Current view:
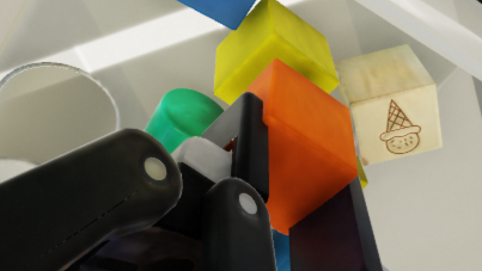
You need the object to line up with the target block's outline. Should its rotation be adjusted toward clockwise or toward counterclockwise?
It should be adjusted toward clockwise.

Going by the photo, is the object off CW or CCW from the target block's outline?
It's off 4.1° CCW.

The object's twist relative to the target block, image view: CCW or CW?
CCW

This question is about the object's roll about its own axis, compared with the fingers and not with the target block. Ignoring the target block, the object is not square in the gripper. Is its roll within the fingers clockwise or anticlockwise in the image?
Anticlockwise

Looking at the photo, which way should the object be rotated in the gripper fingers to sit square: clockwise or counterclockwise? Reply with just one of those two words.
clockwise

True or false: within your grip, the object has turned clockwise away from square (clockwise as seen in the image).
False

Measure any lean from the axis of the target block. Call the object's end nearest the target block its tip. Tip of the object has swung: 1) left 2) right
2
